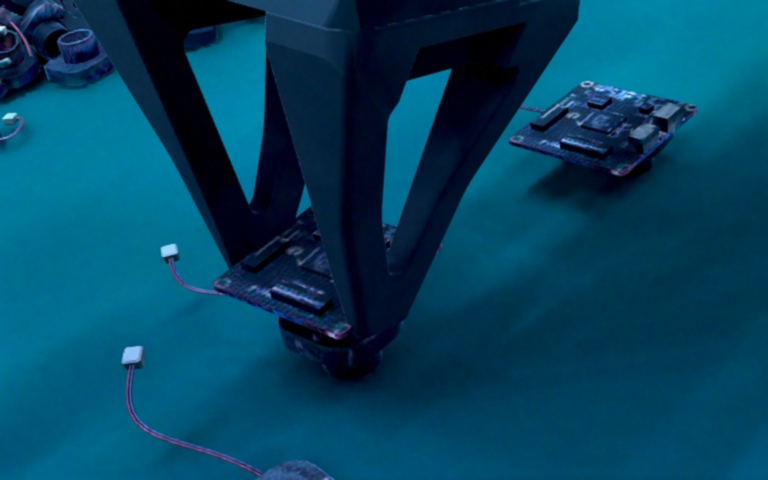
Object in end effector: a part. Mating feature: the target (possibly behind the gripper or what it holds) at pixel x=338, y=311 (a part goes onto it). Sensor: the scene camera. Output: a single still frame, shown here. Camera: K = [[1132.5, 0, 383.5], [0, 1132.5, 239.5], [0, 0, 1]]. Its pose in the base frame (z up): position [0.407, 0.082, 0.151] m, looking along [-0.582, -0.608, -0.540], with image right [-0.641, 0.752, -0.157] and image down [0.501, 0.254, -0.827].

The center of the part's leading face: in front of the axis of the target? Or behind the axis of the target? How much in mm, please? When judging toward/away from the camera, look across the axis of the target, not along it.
0.3 mm in front
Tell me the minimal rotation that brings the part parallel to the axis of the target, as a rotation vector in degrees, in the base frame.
[2, 0, 0]
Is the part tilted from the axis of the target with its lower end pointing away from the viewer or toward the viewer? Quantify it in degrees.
2 degrees away
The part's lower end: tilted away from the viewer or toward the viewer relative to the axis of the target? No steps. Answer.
Away
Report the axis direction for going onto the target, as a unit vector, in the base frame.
[0.00, 0.00, -1.00]
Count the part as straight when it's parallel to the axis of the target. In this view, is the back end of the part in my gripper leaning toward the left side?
No
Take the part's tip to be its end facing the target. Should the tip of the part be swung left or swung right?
It should be swung right.
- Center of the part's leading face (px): (328, 269)
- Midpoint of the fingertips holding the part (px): (316, 297)
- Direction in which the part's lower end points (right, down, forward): [0.12, 0.82, 0.56]
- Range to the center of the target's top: 26.4 cm
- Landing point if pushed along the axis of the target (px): (338, 312)
